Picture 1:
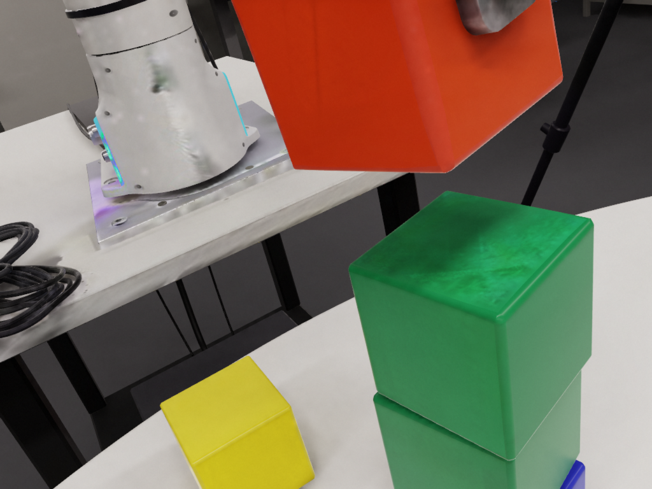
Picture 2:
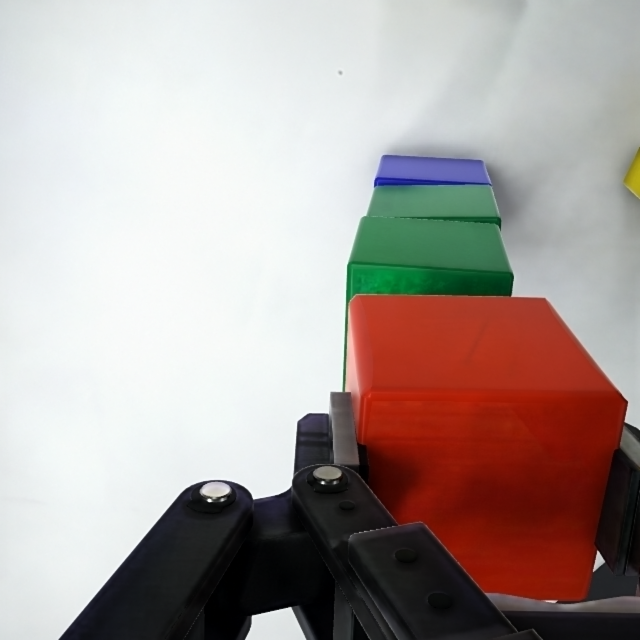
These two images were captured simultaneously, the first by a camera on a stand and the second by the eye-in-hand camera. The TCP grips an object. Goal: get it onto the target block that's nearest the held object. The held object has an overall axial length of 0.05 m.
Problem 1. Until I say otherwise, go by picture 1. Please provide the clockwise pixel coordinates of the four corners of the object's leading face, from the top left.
[290, 171], [407, 96], [568, 80], [450, 176]

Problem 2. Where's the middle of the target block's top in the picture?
[467, 241]

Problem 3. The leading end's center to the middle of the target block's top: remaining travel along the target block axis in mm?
35.9 mm

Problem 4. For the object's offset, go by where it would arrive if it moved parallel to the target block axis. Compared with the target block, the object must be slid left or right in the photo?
Right

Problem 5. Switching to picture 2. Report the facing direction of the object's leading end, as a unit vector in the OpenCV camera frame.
[-0.01, -0.39, 0.92]

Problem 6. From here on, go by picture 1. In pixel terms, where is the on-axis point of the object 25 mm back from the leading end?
[396, 26]

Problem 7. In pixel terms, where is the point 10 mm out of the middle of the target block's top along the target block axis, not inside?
[464, 210]

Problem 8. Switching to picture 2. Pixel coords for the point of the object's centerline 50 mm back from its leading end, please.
[482, 503]

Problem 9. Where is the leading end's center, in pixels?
[441, 383]

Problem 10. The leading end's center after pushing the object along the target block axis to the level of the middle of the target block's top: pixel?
[439, 325]

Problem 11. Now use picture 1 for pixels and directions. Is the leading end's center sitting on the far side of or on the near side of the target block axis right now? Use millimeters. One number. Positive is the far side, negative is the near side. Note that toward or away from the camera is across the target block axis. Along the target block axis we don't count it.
-2.8

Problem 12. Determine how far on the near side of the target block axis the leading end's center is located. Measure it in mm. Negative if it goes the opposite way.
2.8

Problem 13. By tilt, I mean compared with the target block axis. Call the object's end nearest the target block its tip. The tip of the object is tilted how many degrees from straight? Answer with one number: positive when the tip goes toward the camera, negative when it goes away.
+4°

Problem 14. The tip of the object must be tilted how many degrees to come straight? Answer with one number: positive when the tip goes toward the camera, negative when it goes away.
-4°

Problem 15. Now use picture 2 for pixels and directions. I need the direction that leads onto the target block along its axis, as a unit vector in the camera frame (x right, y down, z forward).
[0.13, -0.41, 0.90]

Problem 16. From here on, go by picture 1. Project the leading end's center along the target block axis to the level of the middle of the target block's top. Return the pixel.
[441, 250]

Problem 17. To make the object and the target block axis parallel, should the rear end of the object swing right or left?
Right

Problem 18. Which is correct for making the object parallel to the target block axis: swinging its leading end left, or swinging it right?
Left

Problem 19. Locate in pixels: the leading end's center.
[424, 128]

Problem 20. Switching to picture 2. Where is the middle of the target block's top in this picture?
[423, 343]
